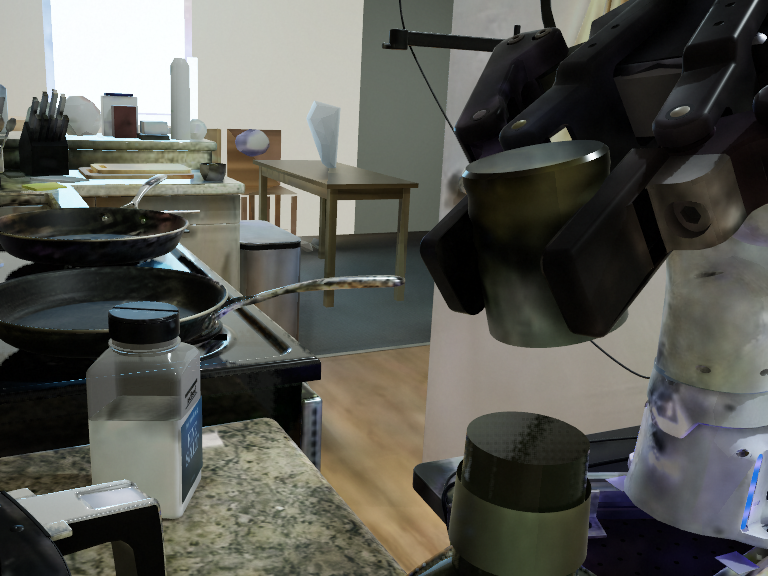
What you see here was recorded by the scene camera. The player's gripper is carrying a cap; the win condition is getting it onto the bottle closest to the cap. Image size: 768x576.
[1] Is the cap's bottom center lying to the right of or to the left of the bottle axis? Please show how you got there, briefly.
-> Bottom at (557, 319), bottle at (527, 436)
Gap along the axis ≈ 25.9 mm
Pushed straight on, it lands at (545, 426)
Its miss has a component of 16.6 px to the right
Scale that way ≈ 4.46 px/mm
Offset = 16.6 / 4.46 = 3.7 mm
So: right

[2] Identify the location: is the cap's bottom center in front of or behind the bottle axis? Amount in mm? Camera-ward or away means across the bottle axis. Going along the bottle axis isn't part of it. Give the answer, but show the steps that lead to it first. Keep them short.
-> Bottom at (557, 319), bottle at (527, 436)
Gap along the axis ≈ 25.9 mm
Pushed straight on, it lands at (545, 426)
Its miss has a component of 12.5 px away from the viewer
Scale that way ≈ 1.78 px/mm
Offset = 12.5 / 1.78 = 7.0 mm
So: behind, 7.0 mm

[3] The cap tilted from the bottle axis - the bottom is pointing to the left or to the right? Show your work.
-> Bottom at (557, 319)
30 mm back along its center line: (537, 189)
If it were straight, that would be at (572, 186)
The difference has a component of 33.4 px to the left
At about 4.77 px/mm, that's 33.4 / 4.77 = 7.0 mm
Its rear end leans asin(7.0 / 30) = 13° that way, so its bottom points to the right
So: right

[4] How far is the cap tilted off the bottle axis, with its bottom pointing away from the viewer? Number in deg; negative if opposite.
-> 6
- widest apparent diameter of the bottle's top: 124 px
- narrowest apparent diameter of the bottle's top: 51 px
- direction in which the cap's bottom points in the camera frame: [0.20, 0.93, 0.29]
